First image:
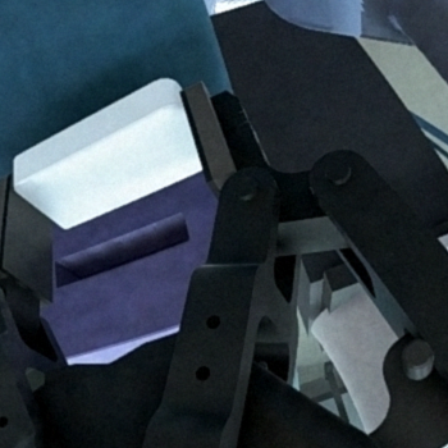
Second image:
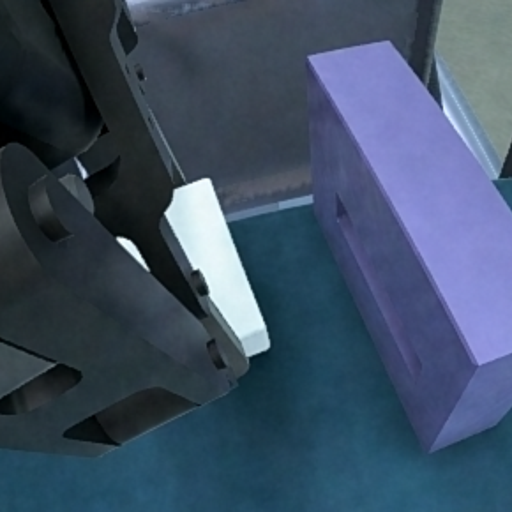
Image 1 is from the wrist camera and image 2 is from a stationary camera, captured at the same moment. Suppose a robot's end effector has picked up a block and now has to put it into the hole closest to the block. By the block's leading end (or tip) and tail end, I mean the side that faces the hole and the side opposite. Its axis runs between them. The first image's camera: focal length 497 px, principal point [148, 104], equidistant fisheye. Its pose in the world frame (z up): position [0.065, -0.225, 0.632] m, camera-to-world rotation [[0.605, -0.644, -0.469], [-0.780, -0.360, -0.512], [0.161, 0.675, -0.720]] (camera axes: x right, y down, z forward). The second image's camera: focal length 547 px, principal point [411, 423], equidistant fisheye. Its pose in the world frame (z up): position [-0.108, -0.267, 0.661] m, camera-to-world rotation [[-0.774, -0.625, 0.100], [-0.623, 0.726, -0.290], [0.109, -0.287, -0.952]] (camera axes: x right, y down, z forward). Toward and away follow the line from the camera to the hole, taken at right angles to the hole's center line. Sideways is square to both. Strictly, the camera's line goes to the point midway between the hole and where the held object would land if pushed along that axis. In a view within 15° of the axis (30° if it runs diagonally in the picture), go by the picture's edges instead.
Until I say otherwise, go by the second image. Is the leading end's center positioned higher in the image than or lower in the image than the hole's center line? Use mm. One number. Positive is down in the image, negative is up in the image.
-19.0
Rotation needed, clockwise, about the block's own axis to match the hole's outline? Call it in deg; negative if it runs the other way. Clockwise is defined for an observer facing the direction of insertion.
1
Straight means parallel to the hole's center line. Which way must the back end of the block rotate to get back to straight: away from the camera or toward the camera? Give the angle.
Away from the camera, 2°
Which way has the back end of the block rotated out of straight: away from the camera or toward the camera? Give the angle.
Toward the camera, 2°
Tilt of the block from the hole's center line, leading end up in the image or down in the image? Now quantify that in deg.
0 deg
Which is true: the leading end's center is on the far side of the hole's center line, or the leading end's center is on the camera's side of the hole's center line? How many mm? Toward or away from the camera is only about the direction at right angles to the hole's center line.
Far side, 14.3 mm
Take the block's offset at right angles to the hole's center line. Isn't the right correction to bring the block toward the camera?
Yes
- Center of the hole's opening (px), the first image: [117, 252]
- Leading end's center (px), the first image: [136, 184]
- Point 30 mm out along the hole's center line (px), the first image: [75, 216]
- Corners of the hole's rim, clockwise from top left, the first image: [54, 260], [183, 211], [190, 240], [56, 288]
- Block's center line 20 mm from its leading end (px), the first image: [105, 151]
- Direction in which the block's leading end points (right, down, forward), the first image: [0.43, 0.59, 0.68]
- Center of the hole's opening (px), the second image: [374, 282]
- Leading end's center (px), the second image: [237, 256]
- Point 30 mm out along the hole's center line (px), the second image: [265, 321]
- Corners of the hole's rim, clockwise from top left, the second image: [336, 190], [422, 365], [416, 385], [336, 218]
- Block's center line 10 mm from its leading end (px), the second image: [203, 268]
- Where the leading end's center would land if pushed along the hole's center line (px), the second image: [342, 221]
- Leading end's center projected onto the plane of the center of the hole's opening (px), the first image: [173, 226]
